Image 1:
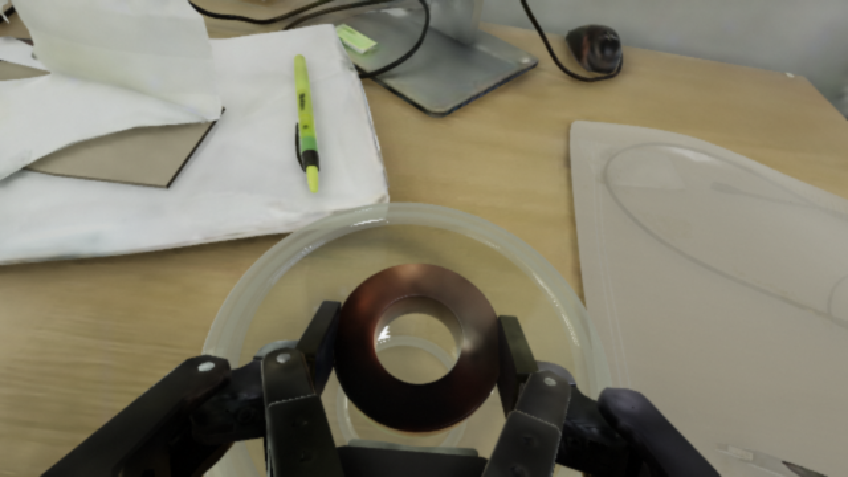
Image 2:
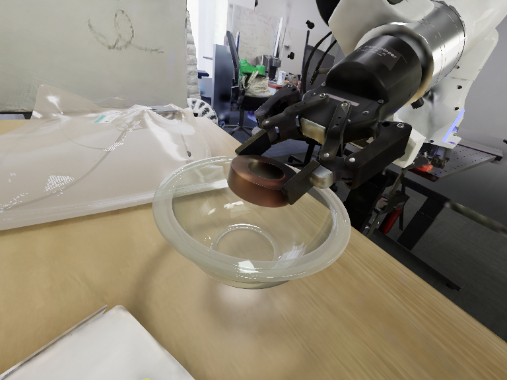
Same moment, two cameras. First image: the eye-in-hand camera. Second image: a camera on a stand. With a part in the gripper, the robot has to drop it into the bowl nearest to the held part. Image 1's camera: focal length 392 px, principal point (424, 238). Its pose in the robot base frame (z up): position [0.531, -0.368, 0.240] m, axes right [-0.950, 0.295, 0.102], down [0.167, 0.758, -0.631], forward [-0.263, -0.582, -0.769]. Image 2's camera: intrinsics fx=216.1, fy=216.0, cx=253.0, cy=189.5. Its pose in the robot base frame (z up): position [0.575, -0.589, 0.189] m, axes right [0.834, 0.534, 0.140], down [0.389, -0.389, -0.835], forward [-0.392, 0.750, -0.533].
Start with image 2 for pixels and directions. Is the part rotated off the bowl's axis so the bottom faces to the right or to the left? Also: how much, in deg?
Left, 6°

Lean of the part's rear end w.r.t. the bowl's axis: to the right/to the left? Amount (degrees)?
Right, 6°

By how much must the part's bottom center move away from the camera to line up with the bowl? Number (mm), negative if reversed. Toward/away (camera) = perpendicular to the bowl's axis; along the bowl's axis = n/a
-5.0

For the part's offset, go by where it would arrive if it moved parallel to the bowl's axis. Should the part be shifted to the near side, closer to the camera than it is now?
Yes

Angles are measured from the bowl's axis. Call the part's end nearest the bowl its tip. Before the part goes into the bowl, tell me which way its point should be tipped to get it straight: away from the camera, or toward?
Away

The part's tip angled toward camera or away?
toward
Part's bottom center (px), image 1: (416, 352)
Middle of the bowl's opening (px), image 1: (414, 343)
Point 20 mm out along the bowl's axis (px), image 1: (418, 322)
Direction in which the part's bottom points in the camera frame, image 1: [-0.06, 0.55, 0.83]
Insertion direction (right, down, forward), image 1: [-0.10, 0.63, 0.77]
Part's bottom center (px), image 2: (260, 187)
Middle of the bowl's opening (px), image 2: (255, 194)
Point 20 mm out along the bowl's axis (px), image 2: (258, 175)
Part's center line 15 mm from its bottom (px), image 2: (265, 173)
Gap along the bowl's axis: 5.9 mm
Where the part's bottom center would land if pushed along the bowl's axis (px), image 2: (259, 192)
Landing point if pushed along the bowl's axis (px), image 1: (415, 357)
